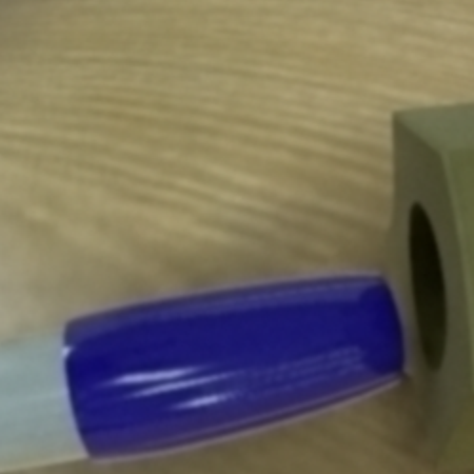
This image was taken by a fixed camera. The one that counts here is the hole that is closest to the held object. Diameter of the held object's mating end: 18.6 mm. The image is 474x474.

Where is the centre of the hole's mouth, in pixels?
(426, 286)

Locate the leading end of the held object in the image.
(385, 327)

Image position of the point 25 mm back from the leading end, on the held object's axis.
(218, 363)

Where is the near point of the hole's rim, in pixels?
(444, 282)

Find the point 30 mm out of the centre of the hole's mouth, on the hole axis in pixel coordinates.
(207, 309)

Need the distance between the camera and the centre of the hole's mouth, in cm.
8.1 cm

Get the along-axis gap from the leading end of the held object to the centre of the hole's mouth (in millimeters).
5.2

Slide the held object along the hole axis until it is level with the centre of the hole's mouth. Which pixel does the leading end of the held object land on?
(420, 324)

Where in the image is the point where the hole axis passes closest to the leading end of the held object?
(389, 290)

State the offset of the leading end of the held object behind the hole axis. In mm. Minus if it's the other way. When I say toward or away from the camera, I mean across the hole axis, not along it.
7.2

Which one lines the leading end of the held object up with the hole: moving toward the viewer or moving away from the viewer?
toward

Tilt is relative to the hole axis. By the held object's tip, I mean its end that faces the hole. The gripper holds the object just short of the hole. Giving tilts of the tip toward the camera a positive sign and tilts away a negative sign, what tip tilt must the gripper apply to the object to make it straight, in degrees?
+10°

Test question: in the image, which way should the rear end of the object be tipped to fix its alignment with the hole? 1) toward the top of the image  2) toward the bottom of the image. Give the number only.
1

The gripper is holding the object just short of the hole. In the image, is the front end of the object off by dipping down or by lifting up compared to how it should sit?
up
